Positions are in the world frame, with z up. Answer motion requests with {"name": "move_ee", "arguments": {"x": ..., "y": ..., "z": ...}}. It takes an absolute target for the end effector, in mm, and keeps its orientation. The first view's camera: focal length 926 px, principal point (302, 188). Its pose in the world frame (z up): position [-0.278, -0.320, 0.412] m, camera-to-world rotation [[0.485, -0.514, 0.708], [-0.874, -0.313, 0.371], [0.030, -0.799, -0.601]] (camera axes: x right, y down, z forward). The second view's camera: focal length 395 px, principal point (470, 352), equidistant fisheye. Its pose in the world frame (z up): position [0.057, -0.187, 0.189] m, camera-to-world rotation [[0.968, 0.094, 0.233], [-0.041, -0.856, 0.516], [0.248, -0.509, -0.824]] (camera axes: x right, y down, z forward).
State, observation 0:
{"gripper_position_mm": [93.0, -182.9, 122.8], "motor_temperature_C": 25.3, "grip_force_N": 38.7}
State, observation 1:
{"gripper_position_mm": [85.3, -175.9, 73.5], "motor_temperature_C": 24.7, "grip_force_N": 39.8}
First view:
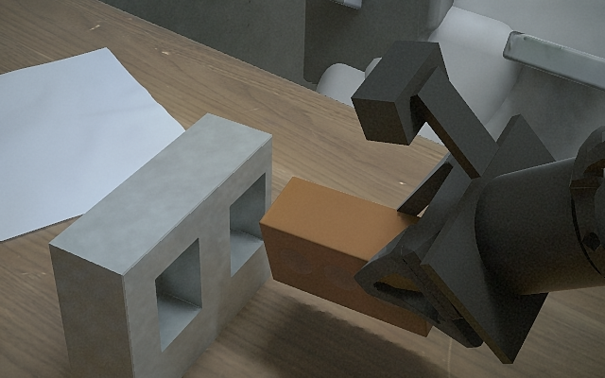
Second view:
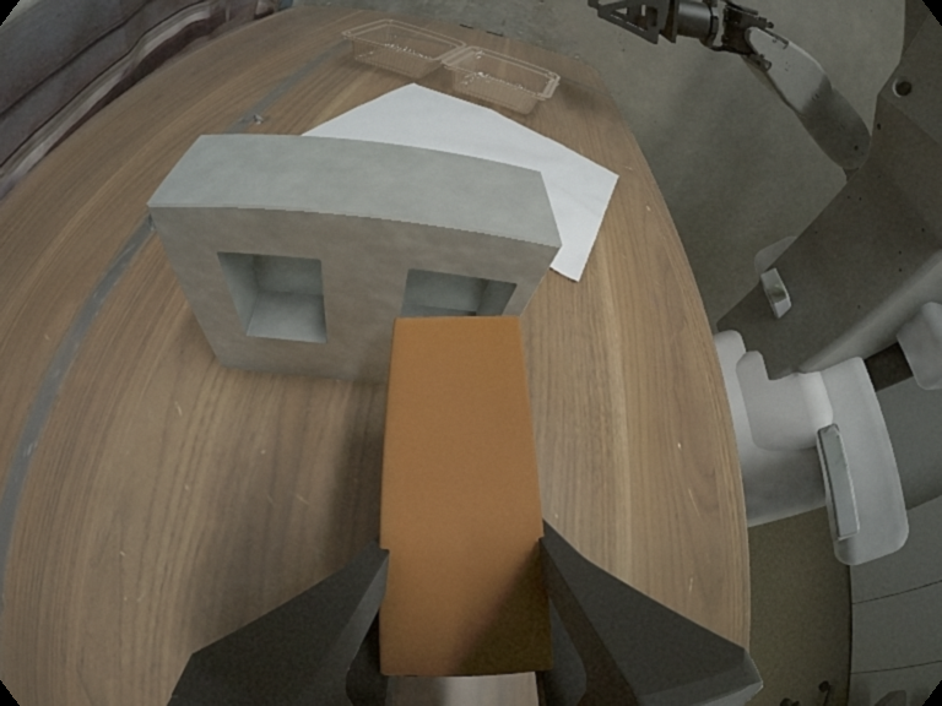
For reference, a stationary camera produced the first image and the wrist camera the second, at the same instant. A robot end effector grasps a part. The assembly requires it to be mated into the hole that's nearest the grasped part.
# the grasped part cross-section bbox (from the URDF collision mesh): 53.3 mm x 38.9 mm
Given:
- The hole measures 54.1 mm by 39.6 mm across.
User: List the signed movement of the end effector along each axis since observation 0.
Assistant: [-7.7, 7.0, -49.3]
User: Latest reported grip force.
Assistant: 39.8 N
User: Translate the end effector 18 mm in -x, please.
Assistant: {"name": "move_ee", "arguments": {"x": 67.3, "y": -175.9, "z": 73.5}}
